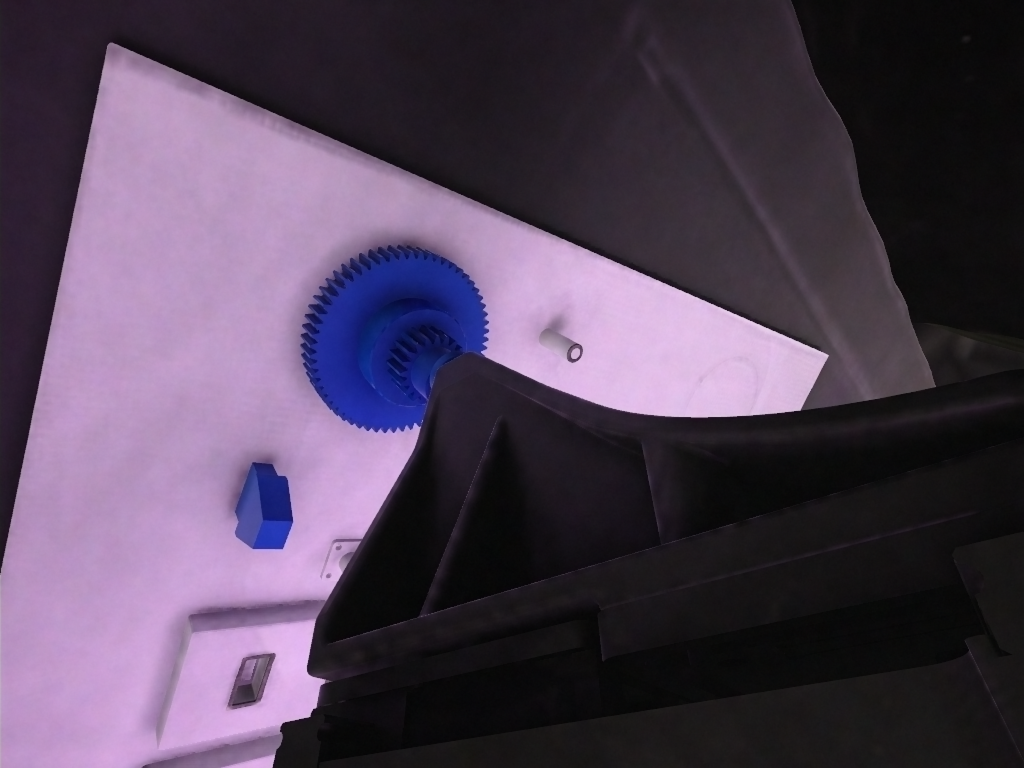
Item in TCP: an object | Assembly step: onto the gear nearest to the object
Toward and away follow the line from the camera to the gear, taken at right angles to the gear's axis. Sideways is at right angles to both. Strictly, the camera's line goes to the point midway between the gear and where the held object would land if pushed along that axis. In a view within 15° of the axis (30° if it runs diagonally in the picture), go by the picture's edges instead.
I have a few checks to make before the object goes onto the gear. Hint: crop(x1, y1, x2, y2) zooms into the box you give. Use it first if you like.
crop(360, 290, 520, 450)
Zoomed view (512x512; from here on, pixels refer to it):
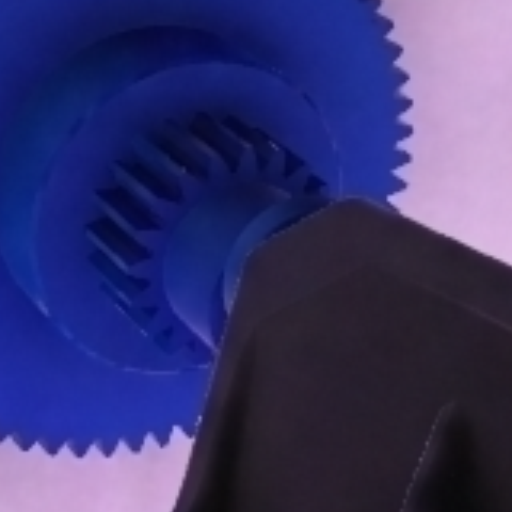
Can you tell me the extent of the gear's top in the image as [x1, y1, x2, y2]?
[212, 222, 364, 380]
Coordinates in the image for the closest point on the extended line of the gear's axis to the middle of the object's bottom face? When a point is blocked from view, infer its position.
[303, 313]
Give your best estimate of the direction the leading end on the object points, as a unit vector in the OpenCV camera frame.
[-0.51, -0.35, 0.78]
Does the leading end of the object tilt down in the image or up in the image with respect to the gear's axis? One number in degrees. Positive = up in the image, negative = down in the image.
0
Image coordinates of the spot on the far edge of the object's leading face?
[350, 316]
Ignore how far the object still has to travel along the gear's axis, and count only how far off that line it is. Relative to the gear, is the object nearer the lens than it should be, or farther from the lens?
Nearer
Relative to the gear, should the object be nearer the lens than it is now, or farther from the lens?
Farther
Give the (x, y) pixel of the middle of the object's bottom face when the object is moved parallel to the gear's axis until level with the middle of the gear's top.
[284, 262]
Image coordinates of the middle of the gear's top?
[290, 302]
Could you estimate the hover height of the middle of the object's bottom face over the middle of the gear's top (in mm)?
2
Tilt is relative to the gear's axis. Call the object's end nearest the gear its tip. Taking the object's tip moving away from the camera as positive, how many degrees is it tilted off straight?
4°
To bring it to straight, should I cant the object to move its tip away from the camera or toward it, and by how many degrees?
Tip toward the camera, 4°
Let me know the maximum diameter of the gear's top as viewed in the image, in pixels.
173
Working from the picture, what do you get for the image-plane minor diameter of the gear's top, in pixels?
136
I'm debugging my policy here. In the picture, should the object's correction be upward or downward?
Downward
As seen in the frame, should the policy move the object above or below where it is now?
Below
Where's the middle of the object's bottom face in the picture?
[298, 272]
